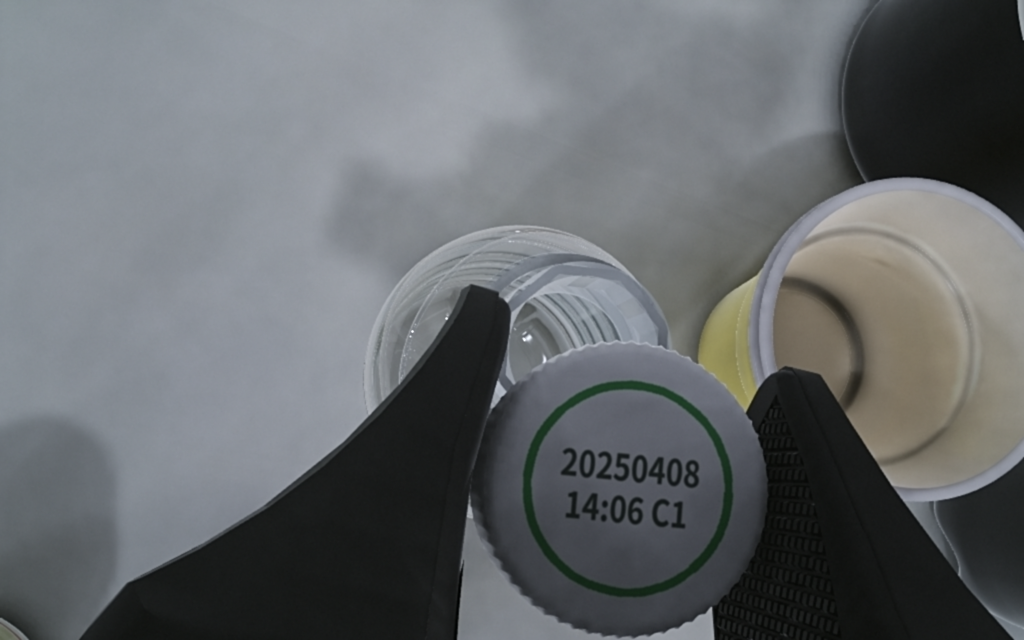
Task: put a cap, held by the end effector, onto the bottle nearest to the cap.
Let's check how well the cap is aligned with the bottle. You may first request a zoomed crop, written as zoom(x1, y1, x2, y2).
zoom(240, 30, 850, 640)
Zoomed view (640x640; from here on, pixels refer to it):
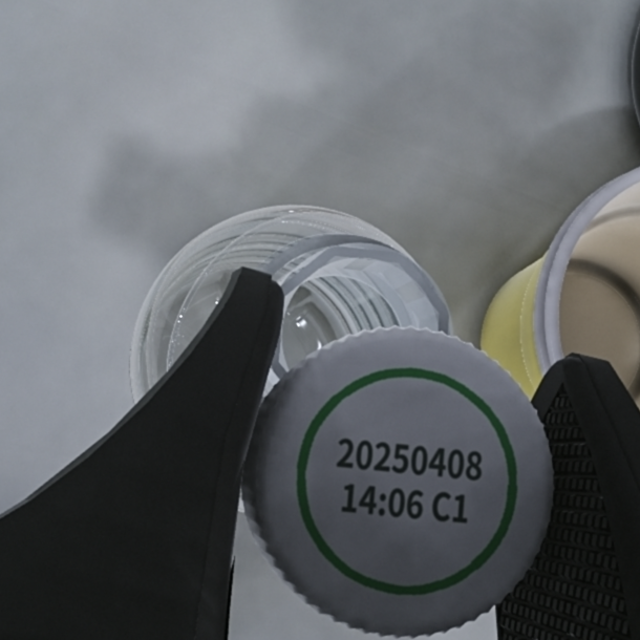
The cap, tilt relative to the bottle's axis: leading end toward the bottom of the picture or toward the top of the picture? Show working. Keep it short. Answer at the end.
Leading end at (380, 477)
10 mm back along its center line: (399, 479)
If it were straight, that would be at (401, 482)
The difference has a component of 3.0 px toward the top of the picture
At about 9.91 px/mm, that's 3.0 / 9.91 = 0.3 mm
Its rear end leans asin(0.3 / 10) = 2° that way, so its leading end points toward the bottom of the picture
So: down
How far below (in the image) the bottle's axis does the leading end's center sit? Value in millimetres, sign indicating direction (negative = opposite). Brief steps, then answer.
Leading end at (380, 477), bottle at (361, 337)
Gap along the axis ≈ 24.7 mm
Pushed straight on, it lands at (340, 467)
Its miss has a component of 130.1 px toward the bottom of the picture
Scale that way ≈ 7.62 px/mm
Offset = 130.1 / 7.62 = 17.1 mm
So: 17.1
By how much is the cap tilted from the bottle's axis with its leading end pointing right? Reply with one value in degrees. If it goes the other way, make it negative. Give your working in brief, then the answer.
Leading end at (380, 477)
10 mm back along its center line: (399, 479)
If it were straight, that would be at (401, 482)
The difference has a component of 2.4 px left
At about 9.61 px/mm, that's 2.4 / 9.61 = 0.2 mm
Its rear end leans asin(0.2 / 10) = 1° that way, so its leading end points right
So: 1
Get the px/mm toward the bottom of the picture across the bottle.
7.5
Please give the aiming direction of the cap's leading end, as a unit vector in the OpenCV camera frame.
[-0.11, 0.12, 0.99]
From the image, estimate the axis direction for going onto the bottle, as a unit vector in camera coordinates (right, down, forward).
[-0.13, 0.09, 0.99]
